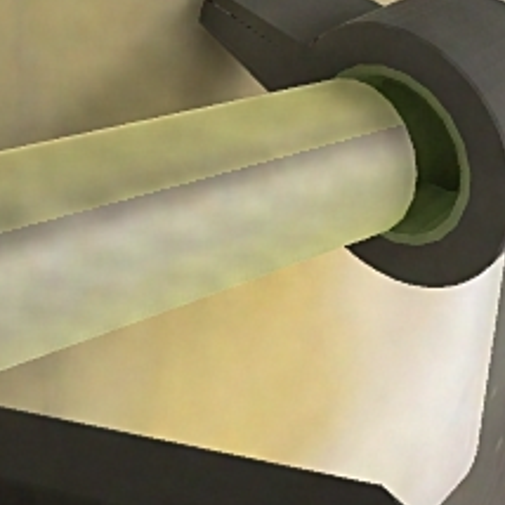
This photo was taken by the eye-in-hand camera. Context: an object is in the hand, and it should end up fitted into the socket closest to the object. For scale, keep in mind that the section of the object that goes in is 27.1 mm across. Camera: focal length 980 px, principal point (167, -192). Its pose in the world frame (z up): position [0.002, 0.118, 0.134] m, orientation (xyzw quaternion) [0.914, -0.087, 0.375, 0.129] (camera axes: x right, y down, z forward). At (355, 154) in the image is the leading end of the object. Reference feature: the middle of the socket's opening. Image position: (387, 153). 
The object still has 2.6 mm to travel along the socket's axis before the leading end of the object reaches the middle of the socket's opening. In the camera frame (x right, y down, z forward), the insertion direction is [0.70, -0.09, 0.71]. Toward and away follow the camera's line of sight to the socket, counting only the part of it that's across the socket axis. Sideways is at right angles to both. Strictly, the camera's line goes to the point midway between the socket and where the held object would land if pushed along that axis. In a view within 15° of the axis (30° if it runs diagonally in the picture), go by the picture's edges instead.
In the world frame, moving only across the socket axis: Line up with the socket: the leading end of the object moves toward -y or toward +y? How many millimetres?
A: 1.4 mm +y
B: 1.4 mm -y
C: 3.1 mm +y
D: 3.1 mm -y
A

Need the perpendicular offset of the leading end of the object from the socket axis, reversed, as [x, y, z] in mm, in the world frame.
[0.2, 1.4, 5.0]

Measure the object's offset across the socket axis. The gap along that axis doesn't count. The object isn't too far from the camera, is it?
Yes, it is.

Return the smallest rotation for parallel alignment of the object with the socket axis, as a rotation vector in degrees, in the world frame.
[1, 5, 9]

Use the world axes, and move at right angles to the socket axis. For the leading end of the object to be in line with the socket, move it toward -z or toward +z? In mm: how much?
5.0 mm +z

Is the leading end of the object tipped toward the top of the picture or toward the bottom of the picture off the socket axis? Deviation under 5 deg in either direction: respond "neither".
Down

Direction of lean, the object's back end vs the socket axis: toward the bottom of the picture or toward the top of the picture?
Up
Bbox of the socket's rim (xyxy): [323, 74, 460, 234]
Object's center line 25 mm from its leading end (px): (260, 178)
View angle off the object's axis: 40 deg
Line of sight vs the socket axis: 40 deg
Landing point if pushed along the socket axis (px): (363, 149)
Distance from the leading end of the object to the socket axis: 5.2 mm
